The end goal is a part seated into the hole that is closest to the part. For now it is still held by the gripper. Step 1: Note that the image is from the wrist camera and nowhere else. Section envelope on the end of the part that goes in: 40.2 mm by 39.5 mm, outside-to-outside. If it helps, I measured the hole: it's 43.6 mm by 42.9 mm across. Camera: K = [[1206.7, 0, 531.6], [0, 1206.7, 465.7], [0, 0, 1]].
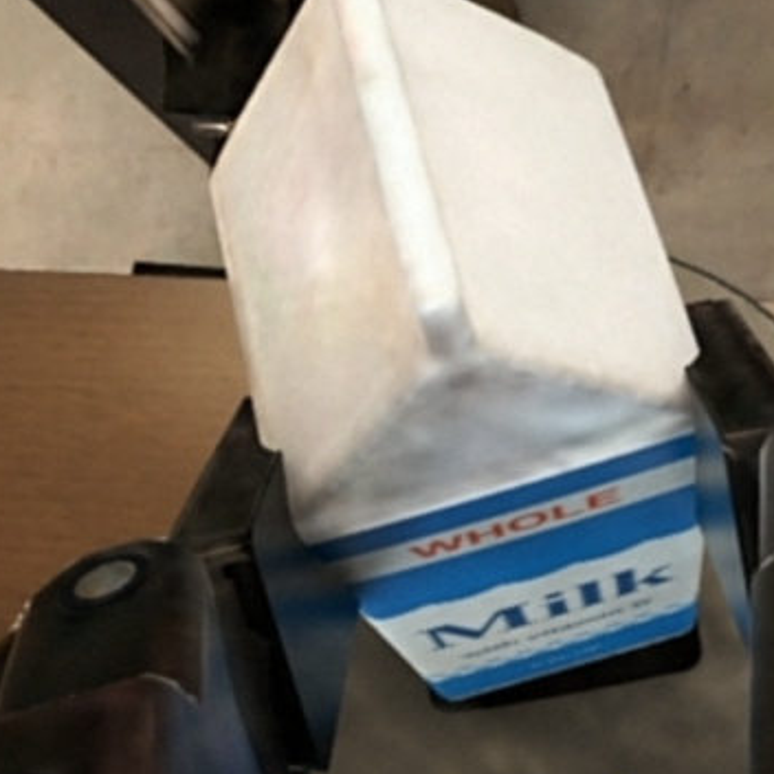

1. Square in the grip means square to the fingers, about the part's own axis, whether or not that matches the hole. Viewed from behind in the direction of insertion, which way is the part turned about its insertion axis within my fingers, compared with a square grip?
Anticlockwise
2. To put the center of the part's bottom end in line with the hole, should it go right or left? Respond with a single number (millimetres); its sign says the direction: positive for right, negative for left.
0
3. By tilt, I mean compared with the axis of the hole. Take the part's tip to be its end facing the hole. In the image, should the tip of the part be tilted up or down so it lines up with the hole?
up
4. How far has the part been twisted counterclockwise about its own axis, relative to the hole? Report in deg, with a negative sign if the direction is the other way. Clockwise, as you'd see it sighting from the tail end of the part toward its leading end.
7
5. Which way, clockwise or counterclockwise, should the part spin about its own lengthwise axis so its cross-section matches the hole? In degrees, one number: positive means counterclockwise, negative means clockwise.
-7
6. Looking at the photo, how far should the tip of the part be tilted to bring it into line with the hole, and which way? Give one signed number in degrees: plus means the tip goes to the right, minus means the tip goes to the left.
5°
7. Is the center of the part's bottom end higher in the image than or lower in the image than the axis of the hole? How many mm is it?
Higher, 1 mm
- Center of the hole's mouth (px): [543, 553]
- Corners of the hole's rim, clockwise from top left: [393, 446], [654, 389], [708, 670], [431, 718]
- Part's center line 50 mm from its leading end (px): [486, 407]
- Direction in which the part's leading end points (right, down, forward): [0.11, 0.36, 0.93]
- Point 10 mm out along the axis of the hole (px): [529, 544]
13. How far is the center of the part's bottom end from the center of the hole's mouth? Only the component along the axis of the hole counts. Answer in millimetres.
Can't tell exactly when looking along the axis: roughly 0 to 17 mm. A side view would settle it.
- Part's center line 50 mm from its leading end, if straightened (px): [441, 482]
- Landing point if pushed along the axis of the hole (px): [544, 549]
